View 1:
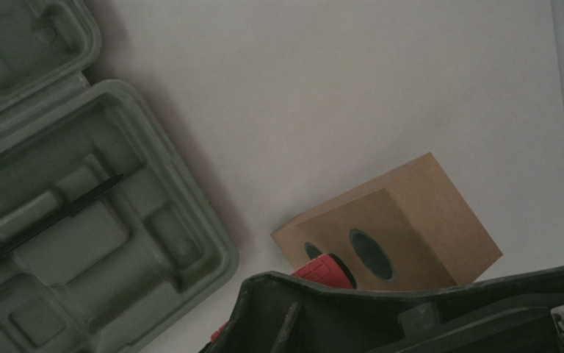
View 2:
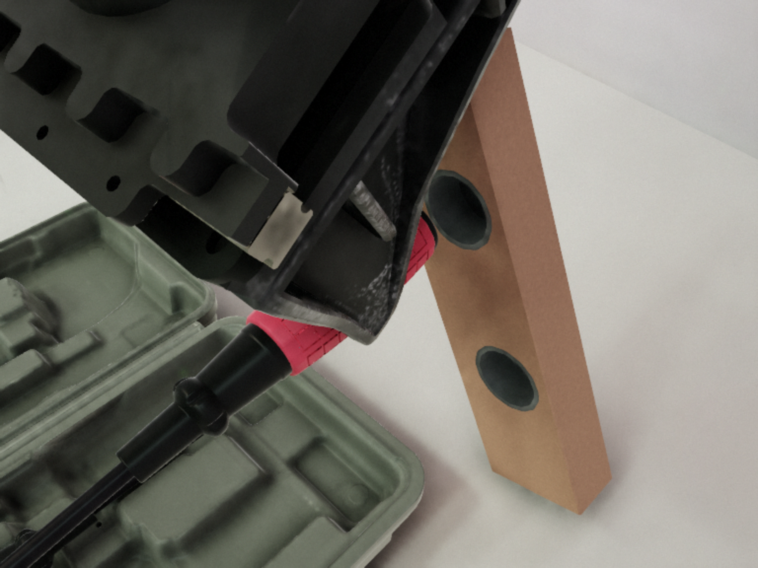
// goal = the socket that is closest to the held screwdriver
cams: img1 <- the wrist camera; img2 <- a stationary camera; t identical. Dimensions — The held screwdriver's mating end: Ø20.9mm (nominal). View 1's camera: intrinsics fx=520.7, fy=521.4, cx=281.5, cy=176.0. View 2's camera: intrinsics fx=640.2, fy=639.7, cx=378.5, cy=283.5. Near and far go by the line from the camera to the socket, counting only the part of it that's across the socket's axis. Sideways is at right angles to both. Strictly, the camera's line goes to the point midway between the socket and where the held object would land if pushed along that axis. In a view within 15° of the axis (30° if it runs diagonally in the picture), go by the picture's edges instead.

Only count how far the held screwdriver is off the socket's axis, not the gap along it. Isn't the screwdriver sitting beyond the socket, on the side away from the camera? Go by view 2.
Yes
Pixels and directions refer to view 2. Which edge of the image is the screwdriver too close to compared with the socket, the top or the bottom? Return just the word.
top
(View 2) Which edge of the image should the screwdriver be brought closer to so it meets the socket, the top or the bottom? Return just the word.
bottom
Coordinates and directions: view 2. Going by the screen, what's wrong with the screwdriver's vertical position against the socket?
It's high
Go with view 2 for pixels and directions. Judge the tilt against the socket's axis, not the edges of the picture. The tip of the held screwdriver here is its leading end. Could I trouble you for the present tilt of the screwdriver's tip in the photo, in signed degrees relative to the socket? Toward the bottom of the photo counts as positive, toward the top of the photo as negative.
-6°
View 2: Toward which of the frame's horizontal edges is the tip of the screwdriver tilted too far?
Toward the top edge
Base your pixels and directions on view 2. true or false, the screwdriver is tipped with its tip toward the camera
true
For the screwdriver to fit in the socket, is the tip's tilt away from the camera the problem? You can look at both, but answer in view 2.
No
